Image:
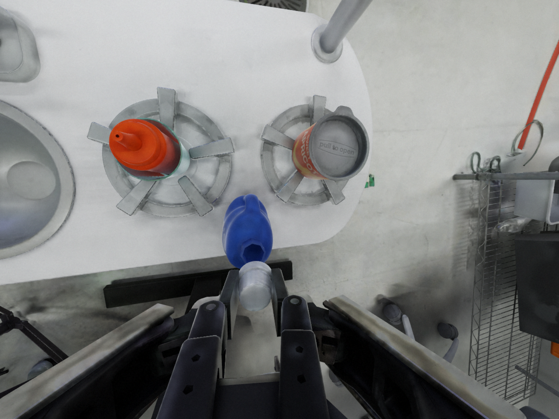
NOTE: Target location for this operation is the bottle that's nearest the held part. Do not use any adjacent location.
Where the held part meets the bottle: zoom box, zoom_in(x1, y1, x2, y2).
zoom_in(190, 200, 290, 300)
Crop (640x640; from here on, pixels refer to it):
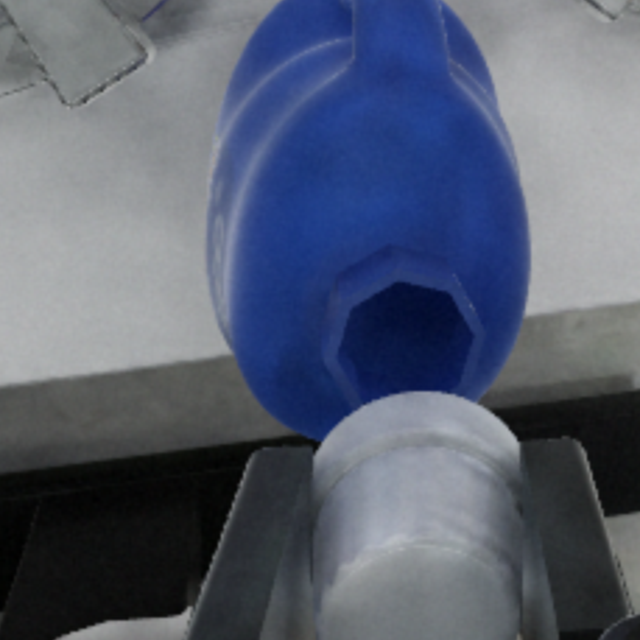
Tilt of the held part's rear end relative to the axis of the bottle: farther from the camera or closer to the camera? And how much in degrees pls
Farther, 2°
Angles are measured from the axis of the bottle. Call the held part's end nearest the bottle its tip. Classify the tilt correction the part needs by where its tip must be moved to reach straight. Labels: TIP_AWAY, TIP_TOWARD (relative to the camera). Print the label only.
TIP_AWAY
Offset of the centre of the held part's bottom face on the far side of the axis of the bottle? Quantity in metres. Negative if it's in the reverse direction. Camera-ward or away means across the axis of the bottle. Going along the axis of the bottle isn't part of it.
0.010
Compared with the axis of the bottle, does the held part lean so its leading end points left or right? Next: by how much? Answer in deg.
Right, 8°
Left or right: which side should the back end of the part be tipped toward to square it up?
Right
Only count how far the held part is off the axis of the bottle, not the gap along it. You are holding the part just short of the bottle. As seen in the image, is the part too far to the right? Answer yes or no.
No
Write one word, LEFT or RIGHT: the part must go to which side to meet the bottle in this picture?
RIGHT
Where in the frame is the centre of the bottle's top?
(406, 347)
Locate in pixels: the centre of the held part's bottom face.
(419, 491)
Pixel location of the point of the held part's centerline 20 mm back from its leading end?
(418, 604)
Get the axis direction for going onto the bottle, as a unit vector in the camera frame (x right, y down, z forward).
[-0.24, -0.14, 0.96]
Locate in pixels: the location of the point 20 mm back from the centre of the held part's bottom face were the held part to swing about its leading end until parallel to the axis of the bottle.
(444, 588)
